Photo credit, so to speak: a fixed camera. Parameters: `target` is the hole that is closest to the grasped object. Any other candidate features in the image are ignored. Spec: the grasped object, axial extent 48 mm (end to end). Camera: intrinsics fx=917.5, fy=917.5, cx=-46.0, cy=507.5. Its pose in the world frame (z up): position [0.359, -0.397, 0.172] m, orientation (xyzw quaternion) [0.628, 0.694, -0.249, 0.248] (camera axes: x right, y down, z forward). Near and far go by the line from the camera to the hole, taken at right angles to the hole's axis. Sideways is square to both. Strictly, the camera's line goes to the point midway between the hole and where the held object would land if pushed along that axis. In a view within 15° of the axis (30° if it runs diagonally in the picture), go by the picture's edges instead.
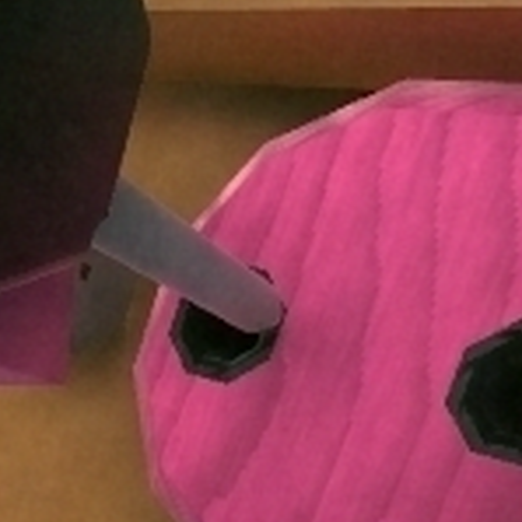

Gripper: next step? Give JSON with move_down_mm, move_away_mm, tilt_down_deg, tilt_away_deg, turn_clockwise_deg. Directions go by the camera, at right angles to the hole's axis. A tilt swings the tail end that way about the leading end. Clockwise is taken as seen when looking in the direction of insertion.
{"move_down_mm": 2.0, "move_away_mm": 4.5, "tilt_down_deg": 2, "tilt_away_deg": 4, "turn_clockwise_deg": 0}
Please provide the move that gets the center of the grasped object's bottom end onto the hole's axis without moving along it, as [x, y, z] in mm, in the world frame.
[-0.1, -4.9, 0.0]
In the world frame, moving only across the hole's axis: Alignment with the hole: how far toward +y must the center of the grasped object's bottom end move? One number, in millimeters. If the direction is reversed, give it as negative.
-4.9
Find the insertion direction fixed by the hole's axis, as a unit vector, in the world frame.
[0.00, 0.00, -1.00]
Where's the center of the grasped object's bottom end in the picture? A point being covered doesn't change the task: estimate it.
(271, 316)
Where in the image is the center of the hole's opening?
(224, 322)
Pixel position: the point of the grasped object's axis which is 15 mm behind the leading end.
(203, 273)
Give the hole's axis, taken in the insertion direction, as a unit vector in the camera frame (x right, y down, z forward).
[0.66, 0.03, 0.75]
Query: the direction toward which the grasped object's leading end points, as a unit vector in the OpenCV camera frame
[0.59, 0.03, 0.80]
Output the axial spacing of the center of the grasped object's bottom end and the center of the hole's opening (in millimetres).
1.7
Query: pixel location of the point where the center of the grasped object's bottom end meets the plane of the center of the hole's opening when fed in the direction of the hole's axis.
(280, 320)
